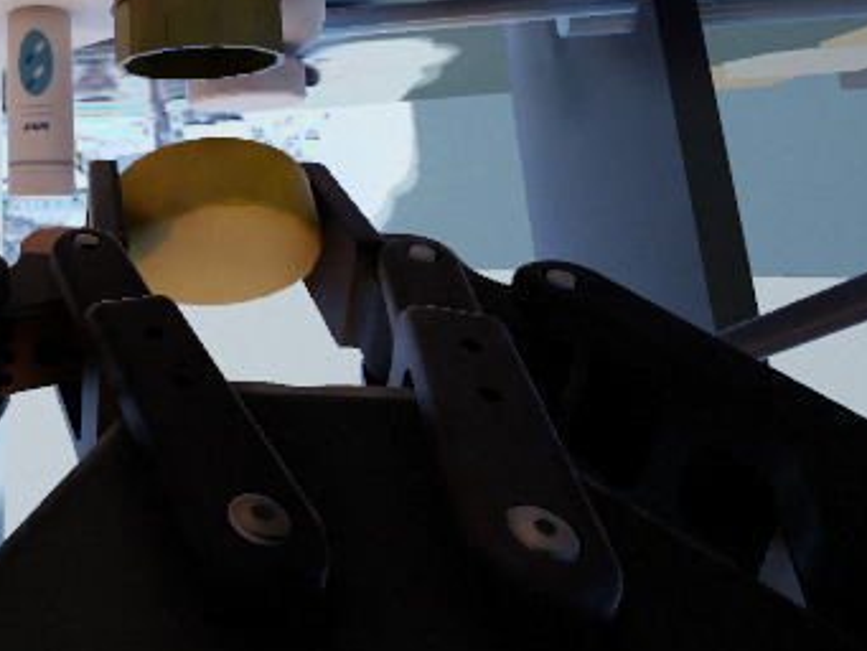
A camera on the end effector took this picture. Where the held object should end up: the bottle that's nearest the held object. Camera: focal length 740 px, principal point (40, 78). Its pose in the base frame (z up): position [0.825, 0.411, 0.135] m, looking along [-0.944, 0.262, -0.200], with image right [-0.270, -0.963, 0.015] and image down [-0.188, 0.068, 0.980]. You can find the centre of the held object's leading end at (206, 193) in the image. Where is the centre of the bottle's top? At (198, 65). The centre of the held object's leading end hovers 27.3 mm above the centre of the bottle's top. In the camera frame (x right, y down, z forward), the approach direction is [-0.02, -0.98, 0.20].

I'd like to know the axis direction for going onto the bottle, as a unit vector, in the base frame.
[0.00, 0.00, -1.00]
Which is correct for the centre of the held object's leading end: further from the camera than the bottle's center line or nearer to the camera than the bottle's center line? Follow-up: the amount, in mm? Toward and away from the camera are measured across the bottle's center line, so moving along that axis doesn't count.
Hard to tell from this view: probably between 3 mm nearer and 9 mm further. A closer look or another angle would help.
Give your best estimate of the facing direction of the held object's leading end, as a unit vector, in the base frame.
[-0.51, 0.09, -0.85]
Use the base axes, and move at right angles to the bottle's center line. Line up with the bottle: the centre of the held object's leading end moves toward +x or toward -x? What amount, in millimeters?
Hard to tell from this view: probably between 5 mm -x and 7 mm +x. A closer look or another angle would help.
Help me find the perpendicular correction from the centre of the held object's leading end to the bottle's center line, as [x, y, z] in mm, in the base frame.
[3.9, -0.2, 0.0]
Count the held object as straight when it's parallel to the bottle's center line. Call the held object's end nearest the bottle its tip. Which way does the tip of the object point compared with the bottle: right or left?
Left
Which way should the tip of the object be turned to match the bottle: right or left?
Right
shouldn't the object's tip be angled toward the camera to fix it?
yes
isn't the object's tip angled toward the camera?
no
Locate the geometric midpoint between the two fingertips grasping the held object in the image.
(200, 196)
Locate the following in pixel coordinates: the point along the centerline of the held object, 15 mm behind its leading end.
(215, 255)
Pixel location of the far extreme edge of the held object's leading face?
(213, 243)
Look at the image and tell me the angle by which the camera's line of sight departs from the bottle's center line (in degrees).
77.9°
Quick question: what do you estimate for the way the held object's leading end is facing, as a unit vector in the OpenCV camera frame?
[0.04, -0.73, 0.68]
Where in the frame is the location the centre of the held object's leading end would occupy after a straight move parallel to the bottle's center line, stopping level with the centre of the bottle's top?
(199, 69)
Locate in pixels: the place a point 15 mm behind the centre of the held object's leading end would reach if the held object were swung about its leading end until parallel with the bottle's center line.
(211, 265)
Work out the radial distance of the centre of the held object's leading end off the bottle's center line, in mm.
4 mm
